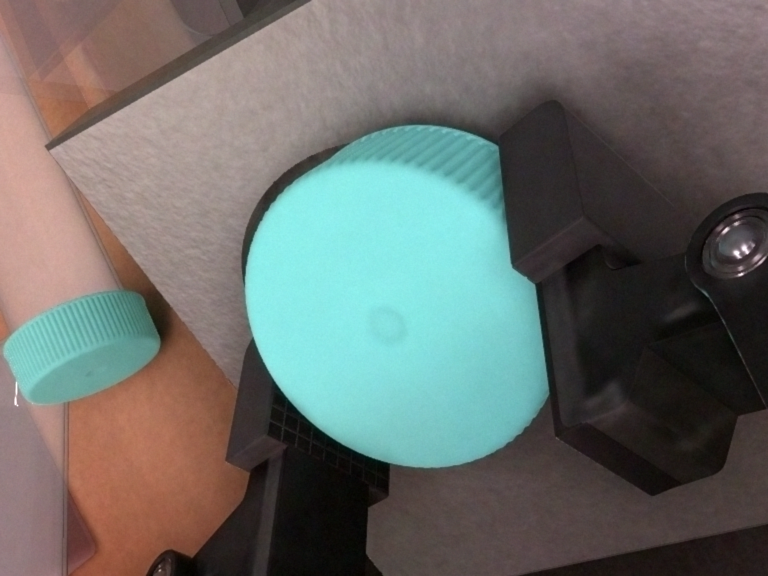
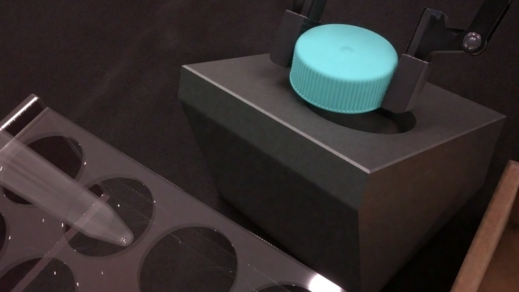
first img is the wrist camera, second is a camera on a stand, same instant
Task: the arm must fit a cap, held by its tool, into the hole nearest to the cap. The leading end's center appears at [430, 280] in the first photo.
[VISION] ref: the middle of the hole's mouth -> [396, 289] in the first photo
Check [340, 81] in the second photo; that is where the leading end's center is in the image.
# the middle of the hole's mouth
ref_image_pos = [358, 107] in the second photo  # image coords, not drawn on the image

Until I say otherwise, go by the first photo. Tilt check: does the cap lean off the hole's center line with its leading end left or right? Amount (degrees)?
15° right

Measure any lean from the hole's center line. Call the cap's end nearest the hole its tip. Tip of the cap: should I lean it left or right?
Left.

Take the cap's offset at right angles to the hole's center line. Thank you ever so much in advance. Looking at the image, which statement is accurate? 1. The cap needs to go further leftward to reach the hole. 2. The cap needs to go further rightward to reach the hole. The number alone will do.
1

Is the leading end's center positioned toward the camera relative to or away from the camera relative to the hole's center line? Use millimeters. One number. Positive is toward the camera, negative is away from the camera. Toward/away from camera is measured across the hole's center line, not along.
+7.4

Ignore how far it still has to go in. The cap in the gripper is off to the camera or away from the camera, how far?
To the camera, 7.4 mm.

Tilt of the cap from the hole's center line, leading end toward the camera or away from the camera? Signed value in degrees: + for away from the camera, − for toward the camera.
+7
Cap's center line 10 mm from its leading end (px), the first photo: [396, 315]
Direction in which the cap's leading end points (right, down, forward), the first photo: [0.40, -0.37, 0.84]
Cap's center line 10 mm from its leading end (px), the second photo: [345, 56]
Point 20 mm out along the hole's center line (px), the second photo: [373, 51]
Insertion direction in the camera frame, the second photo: [-0.17, 0.88, 0.45]
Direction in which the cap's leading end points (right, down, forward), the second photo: [-0.07, 0.74, 0.67]
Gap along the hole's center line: 7.0 mm
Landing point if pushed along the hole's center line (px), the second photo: [335, 100]
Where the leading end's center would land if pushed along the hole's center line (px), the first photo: [438, 247]
